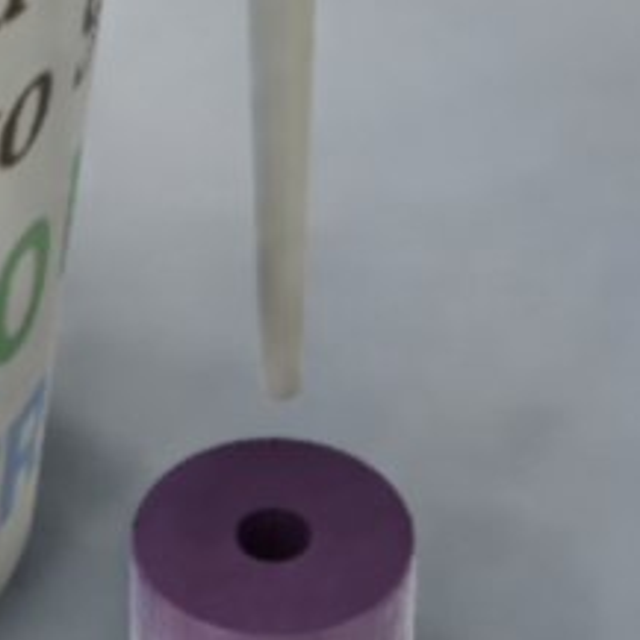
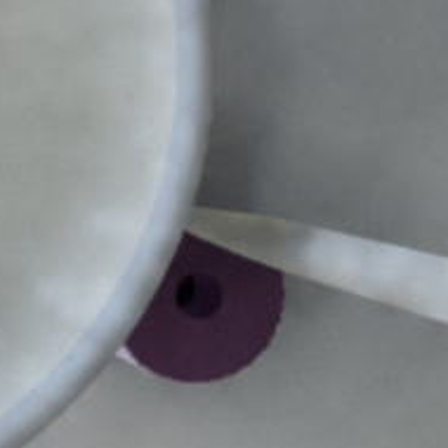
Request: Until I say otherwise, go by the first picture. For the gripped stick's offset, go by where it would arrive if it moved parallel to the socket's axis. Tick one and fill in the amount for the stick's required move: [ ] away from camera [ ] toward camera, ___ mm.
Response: Toward camera, 10 mm
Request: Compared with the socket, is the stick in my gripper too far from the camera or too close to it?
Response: It's too far from the camera.
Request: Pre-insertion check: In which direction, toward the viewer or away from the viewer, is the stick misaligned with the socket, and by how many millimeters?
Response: Away from the viewer, 10 mm
